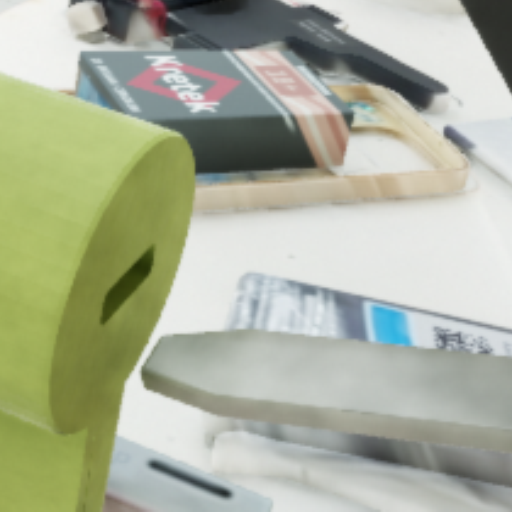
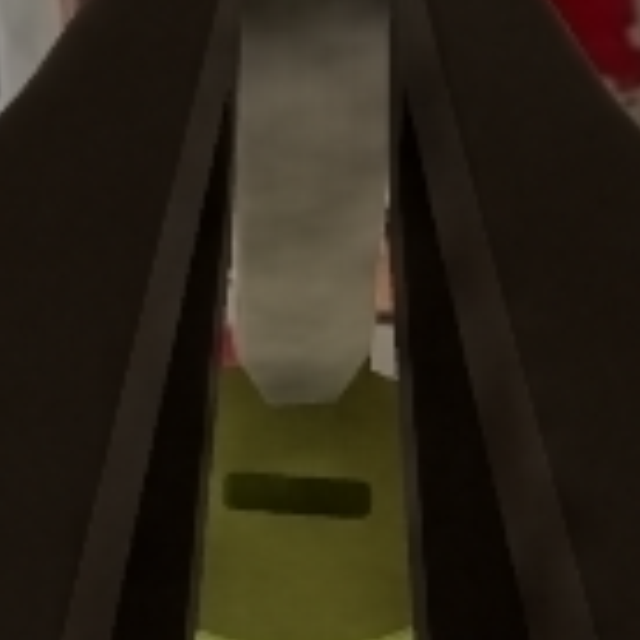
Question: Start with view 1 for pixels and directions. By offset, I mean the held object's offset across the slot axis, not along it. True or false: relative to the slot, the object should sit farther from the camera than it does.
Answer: False
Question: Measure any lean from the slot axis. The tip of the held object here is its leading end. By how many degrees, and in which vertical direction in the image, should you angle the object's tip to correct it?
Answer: 13° up
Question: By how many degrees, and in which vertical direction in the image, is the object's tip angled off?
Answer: 13° down
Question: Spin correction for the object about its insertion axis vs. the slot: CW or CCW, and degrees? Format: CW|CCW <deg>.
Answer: CW 11
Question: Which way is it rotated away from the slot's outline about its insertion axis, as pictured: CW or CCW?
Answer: CCW
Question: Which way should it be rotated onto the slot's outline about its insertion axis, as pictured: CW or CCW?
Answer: CW
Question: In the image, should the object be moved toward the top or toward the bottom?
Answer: Top
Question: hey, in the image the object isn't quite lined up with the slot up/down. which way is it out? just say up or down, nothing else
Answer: down
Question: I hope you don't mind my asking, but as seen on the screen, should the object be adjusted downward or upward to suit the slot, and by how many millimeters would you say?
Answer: Upward, 7.3 mm
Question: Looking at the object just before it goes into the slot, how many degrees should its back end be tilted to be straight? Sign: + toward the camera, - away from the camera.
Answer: -13°
